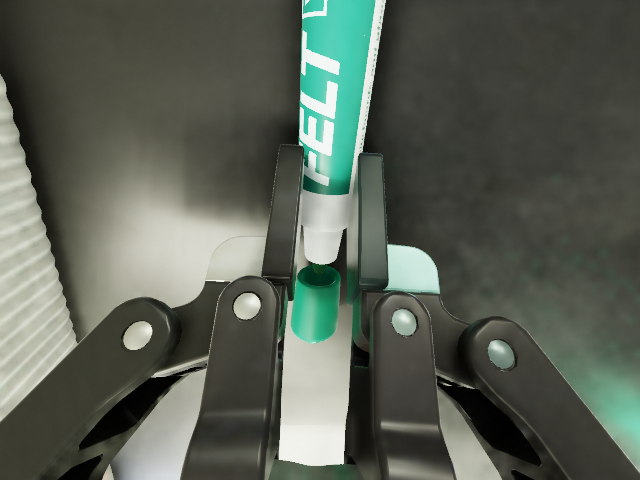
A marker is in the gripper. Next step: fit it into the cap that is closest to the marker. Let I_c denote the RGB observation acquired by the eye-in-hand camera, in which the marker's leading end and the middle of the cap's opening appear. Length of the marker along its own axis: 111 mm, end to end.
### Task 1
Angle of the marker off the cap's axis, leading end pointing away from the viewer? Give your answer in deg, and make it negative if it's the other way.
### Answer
5
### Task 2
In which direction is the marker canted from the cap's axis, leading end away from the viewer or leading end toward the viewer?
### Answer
Away
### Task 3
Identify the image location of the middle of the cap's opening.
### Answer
(319, 275)
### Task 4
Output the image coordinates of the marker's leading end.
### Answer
(319, 271)
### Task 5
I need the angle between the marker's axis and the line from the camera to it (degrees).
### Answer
53 deg
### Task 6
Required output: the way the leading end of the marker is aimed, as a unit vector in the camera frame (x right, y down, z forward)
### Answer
[-0.07, 0.86, 0.50]
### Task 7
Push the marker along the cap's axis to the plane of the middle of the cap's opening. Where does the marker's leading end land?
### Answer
(318, 277)
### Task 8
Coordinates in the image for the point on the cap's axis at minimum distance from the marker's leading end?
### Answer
(319, 269)
